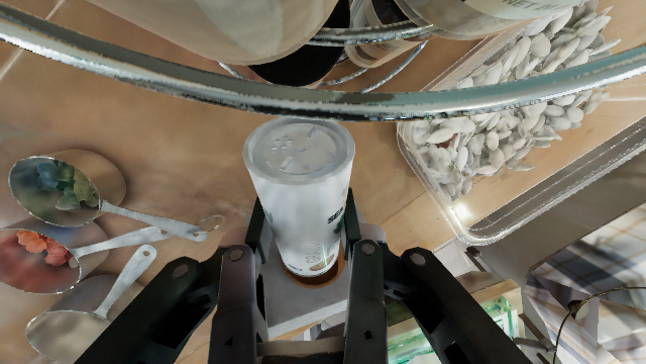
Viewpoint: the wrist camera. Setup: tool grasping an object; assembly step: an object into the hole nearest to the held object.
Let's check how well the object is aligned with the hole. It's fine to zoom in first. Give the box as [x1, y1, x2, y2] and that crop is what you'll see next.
[150, 70, 410, 330]
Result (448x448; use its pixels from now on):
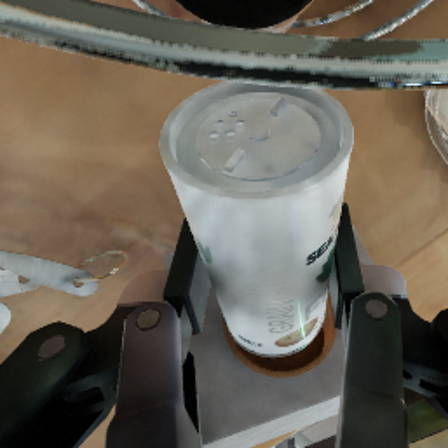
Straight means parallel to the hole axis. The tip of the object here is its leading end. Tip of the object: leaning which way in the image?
Right
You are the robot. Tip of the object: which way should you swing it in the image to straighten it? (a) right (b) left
b
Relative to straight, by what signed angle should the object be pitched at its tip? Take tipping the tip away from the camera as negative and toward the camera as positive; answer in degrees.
+4°
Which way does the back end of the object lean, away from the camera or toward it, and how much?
Toward the camera, 4 degrees.
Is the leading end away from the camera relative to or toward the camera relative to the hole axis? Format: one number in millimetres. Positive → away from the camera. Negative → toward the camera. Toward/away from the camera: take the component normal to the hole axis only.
-1
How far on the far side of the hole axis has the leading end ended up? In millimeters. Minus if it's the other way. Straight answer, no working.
-1
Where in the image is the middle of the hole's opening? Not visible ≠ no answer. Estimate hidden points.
(281, 315)
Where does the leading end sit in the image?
(275, 304)
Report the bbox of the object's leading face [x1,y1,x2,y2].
[224, 260, 325, 357]
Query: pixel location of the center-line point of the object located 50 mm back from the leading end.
(268, 234)
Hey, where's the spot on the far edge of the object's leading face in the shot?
(285, 260)
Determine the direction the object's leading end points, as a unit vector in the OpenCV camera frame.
[-0.01, 0.66, 0.75]
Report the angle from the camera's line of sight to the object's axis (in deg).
24°
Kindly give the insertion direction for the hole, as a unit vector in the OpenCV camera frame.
[-0.14, 0.69, 0.71]
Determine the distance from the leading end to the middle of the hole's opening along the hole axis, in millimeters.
11 mm
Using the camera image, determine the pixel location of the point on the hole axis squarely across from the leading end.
(284, 303)
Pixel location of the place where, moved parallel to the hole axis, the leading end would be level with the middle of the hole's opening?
(272, 316)
